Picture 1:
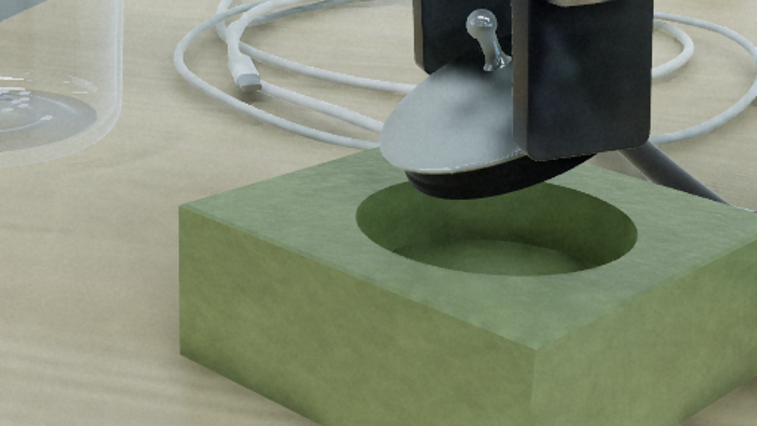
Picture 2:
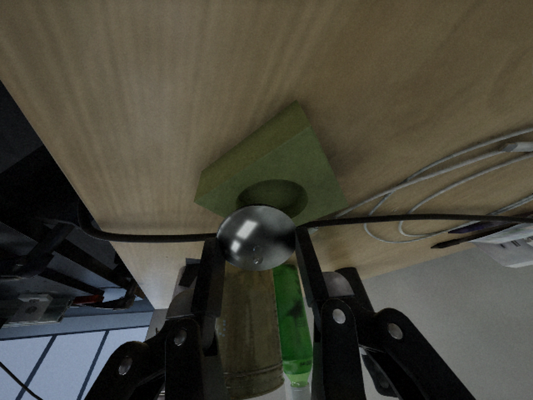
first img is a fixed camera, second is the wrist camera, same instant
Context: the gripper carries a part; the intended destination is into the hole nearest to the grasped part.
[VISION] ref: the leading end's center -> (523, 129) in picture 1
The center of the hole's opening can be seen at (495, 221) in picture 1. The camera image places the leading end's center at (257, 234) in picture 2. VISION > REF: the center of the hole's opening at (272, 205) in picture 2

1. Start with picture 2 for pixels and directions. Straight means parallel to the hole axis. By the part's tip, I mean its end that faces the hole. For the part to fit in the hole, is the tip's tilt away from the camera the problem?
Yes
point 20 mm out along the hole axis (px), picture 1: (503, 123)
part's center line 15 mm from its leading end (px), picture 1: (495, 58)
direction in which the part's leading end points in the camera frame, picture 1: [0.38, 0.82, 0.43]
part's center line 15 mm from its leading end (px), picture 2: (257, 250)
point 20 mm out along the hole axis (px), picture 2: (275, 229)
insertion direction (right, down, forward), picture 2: [-0.09, -0.78, 0.63]
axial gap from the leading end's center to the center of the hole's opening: 22.5 mm
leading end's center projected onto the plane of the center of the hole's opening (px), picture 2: (256, 206)
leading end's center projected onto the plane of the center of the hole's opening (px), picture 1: (514, 244)

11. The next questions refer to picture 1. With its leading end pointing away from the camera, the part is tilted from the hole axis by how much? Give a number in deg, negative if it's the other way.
10

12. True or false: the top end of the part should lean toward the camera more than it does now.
False

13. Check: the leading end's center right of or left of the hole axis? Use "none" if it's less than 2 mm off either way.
right

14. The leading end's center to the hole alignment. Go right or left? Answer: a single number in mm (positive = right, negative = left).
-3.9
